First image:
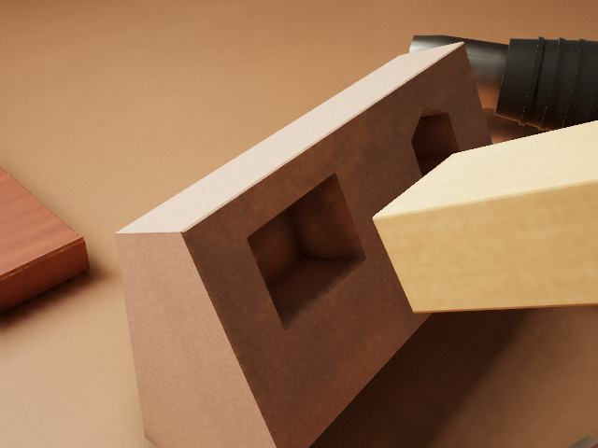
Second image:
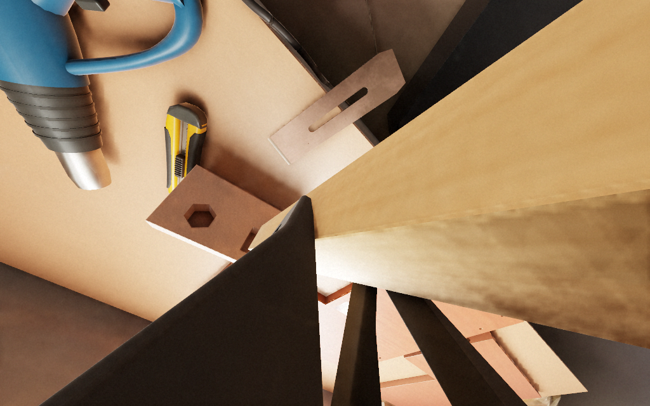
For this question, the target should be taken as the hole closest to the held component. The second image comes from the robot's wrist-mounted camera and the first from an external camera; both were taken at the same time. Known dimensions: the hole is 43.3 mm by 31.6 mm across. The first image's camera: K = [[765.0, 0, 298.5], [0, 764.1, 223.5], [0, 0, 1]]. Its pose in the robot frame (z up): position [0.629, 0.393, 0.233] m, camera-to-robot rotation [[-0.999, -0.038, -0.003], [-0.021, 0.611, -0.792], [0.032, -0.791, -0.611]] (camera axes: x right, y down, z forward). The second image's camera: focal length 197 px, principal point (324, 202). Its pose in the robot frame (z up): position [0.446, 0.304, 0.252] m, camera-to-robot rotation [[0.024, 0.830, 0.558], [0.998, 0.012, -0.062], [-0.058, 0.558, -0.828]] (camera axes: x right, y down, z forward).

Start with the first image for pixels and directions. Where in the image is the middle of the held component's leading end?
(433, 230)
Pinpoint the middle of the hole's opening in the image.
(311, 249)
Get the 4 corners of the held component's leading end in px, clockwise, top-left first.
(370, 217), (451, 153), (487, 241), (413, 314)
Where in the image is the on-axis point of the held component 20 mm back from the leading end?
(500, 220)
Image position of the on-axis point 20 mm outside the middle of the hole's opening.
(361, 249)
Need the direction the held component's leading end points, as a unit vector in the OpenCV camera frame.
[-0.66, 0.12, 0.74]
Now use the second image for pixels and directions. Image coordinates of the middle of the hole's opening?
(262, 245)
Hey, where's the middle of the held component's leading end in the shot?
(272, 245)
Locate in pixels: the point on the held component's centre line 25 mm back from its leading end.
(277, 244)
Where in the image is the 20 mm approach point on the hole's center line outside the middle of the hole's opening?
(266, 243)
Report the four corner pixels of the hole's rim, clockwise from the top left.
(253, 226), (283, 241), (272, 265), (239, 249)
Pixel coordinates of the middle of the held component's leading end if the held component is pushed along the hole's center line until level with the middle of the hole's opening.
(261, 251)
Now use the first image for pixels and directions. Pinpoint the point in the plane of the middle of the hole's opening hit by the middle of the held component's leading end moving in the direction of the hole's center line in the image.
(299, 232)
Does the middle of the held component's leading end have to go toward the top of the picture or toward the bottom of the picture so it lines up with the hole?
Down
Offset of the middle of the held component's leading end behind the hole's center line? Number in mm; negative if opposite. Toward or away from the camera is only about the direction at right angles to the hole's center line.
-5.3
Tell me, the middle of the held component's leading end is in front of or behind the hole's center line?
In front
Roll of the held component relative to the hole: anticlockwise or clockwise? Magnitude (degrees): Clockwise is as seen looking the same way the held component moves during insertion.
1° clockwise
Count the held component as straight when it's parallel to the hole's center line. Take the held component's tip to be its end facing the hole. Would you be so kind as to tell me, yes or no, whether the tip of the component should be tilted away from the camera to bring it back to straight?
No
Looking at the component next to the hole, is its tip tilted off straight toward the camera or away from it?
Its tip is tilted off away from the camera.
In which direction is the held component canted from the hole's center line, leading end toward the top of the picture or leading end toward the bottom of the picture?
Down
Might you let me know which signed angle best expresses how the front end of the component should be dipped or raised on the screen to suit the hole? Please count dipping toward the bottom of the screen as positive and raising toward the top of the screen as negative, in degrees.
-6°
